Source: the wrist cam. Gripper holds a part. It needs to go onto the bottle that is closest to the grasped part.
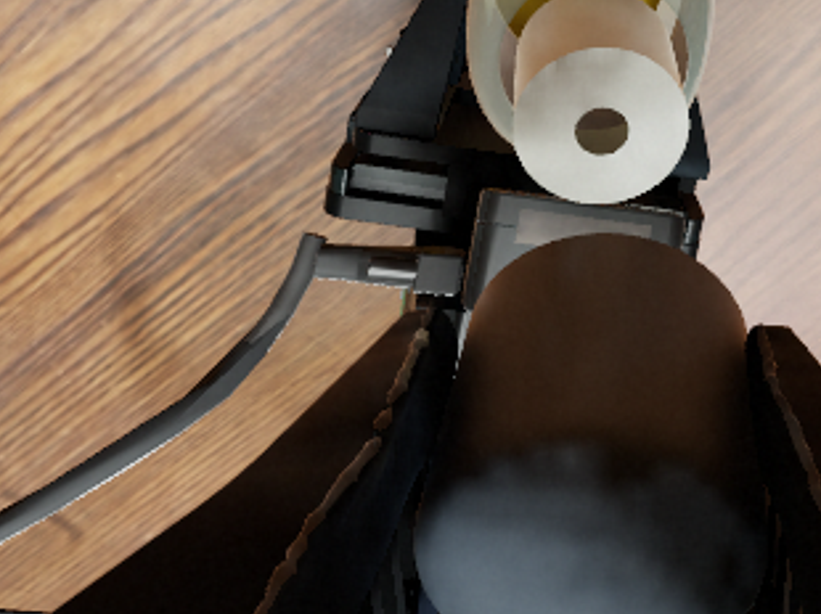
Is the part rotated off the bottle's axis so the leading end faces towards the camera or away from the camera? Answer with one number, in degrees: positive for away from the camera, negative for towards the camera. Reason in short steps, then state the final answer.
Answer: If it were straight, the part would be seen about 42° from end-on
It's seen about 42° from end-on
Its rear end leans 42 - 42 = 0°
Final answer: 0
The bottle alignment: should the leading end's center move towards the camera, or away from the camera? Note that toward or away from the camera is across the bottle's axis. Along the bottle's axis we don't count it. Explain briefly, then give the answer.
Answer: Leading end at (608, 351), bottle at (602, 131)
Gap along the axis ≈ 35.1 mm
Pushed straight on, it lands at (595, 184)
Its miss has a component of 52.3 px away from the camera
Scale that way ≈ 5.84 px/mm
Offset = 52.3 / 5.84 = 9.0 mm
Final answer: towards
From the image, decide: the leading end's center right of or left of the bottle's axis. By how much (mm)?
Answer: left, 1.6 mm
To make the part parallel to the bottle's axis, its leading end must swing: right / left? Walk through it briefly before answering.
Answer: Leading end at (608, 351)
20 mm back along its center line: (595, 506)
If it were straight, that would be at (619, 505)
The difference has a component of 24.2 px left
At about 10.81 px/mm, that's 24.2 / 10.81 = 2.2 mm
Its rear end leans asin(2.2 / 20) = 6° that way, so its leading end points right
Final answer: left
